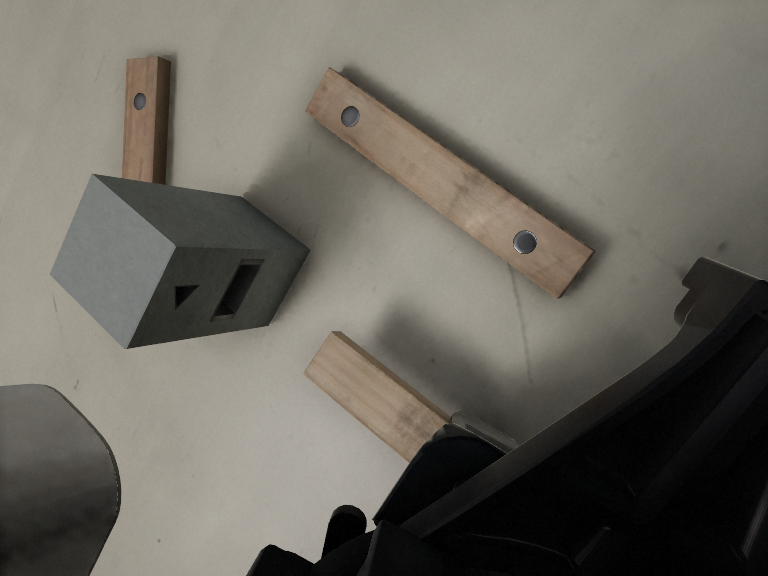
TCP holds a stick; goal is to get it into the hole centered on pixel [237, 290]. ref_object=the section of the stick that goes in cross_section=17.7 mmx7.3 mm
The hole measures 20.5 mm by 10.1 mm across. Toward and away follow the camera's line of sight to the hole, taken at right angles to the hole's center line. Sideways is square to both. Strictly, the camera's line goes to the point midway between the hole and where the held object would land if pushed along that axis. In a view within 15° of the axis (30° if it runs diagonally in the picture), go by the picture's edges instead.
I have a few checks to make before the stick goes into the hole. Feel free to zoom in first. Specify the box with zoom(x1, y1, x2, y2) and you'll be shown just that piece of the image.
zoom(150, 210, 440, 500)
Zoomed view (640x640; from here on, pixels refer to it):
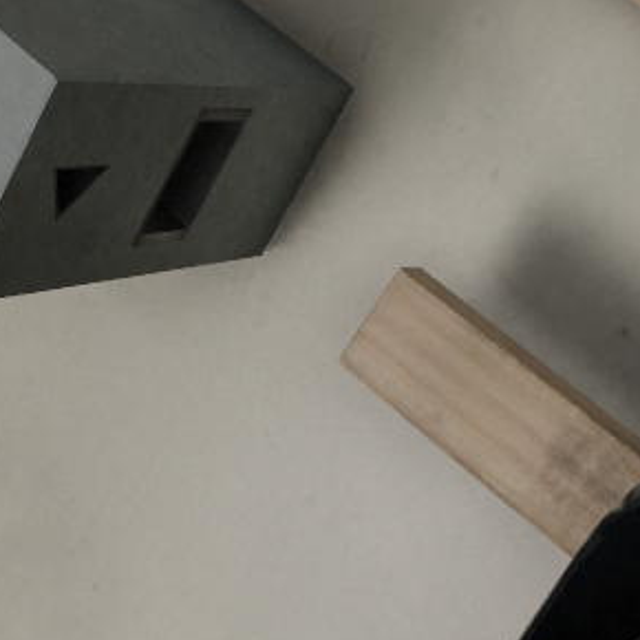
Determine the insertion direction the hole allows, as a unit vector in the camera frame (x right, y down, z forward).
[-0.75, -0.57, 0.33]
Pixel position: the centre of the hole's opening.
[192, 177]
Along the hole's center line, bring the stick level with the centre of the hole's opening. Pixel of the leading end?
[226, 186]
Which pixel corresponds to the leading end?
[377, 313]
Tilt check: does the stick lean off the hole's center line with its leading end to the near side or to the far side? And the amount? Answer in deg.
0°
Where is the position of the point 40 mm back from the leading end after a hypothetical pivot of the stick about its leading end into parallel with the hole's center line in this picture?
[583, 487]
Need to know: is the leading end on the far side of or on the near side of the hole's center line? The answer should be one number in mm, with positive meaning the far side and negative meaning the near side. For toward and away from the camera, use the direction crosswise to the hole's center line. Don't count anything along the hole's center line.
9.9
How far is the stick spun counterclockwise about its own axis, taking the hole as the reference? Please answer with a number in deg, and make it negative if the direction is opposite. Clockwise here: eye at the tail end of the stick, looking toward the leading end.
-8
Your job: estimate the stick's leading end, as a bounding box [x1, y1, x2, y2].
[335, 265, 419, 363]
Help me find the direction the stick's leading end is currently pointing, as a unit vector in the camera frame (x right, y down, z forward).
[-0.77, -0.55, 0.33]
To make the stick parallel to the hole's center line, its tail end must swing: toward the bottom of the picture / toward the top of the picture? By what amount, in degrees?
Down, 1°
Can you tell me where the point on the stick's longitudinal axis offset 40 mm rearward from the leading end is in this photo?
[587, 482]
